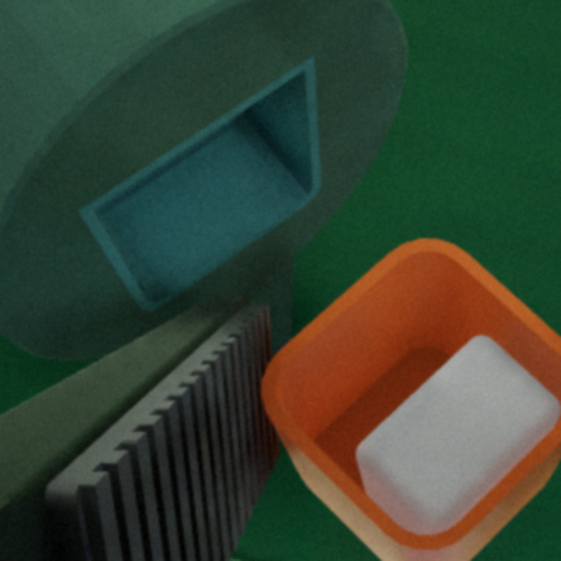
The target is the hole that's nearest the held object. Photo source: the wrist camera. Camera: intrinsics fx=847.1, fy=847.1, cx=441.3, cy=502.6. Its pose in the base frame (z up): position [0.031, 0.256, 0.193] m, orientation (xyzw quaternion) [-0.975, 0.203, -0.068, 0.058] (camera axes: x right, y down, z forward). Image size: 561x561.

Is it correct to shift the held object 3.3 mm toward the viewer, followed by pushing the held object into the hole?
No. That move goes the wrong way. Tilt the held object's back end 7 deg to the left and 6 deg away from the viewer, pivoting on its leading end. Shift the held object 3.3 mm away from the viewer. Then push it straight in.
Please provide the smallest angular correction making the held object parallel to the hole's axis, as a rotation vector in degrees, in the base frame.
[7, 2, -5]
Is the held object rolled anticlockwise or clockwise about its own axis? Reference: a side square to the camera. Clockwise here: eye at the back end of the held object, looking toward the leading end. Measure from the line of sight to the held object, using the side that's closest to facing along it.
clockwise
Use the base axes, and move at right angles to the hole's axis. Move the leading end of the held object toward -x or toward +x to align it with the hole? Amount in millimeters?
+x, 0.4 mm
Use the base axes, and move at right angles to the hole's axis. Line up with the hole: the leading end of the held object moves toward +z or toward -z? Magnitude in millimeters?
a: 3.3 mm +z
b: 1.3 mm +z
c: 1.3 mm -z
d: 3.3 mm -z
d
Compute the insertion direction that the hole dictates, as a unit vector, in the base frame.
[-0.27, 0.96, 0.00]
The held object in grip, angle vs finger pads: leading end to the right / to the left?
left
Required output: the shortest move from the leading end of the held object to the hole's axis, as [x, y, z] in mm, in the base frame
[0.4, 0.1, -3.3]
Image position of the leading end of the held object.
[346, 352]
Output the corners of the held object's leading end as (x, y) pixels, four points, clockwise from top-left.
[253, 372], [413, 231], [415, 337], [292, 449]
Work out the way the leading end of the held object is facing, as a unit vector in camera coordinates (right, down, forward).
[-0.71, -0.69, 0.15]
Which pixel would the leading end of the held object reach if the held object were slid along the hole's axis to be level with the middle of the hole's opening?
[214, 191]
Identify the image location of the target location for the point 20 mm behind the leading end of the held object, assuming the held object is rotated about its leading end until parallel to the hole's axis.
[434, 459]
